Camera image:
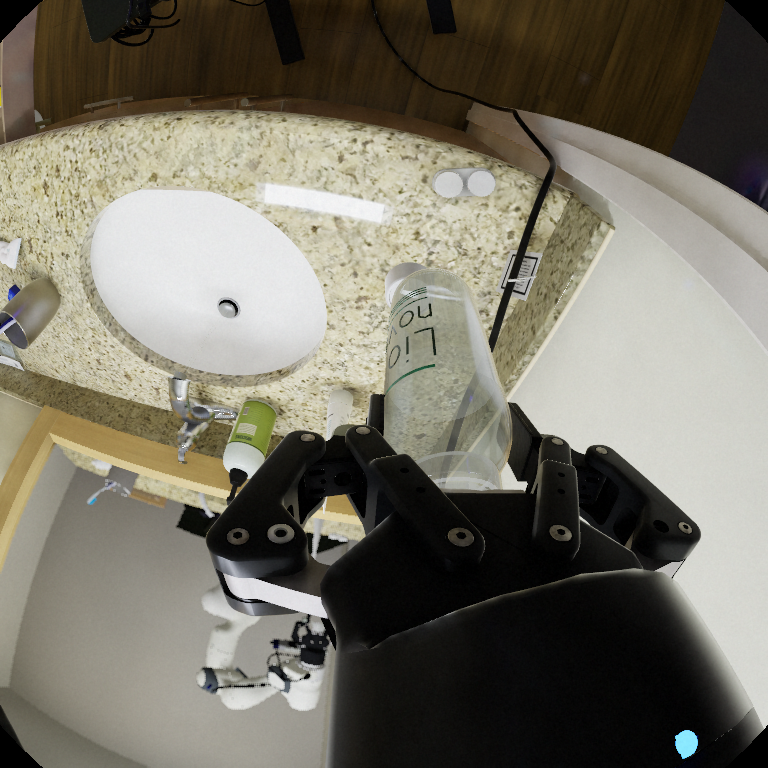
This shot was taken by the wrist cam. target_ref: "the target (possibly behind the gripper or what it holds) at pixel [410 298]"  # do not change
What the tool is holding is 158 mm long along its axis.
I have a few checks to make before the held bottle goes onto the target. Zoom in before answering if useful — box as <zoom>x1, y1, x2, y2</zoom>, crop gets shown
<zoom>330, 240, 550, 460</zoom>
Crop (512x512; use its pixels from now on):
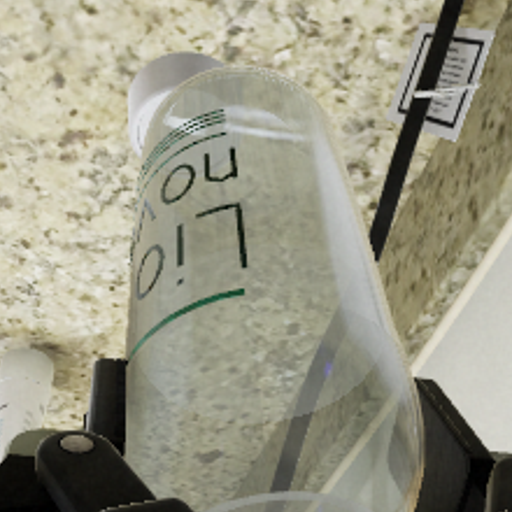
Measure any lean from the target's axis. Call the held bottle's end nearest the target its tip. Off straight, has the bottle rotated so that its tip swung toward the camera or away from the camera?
Away from the camera
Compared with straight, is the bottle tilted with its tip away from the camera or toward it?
It's tilted with its tip away from the camera.
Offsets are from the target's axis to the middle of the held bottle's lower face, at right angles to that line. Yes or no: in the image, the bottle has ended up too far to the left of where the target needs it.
No
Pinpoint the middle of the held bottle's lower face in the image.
(238, 146)
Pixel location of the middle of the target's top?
(186, 135)
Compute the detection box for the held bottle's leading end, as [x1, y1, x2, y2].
[145, 63, 331, 220]
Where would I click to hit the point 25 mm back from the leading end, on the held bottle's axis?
(244, 195)
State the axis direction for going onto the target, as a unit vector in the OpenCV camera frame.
[0.05, -0.73, 0.69]
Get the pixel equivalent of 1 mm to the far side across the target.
2.8
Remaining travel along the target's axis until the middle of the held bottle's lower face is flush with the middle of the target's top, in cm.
0.58 cm
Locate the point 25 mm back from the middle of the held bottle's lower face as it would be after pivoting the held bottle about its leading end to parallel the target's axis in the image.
(243, 198)
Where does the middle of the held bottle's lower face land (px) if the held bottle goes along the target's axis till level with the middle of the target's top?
(237, 135)
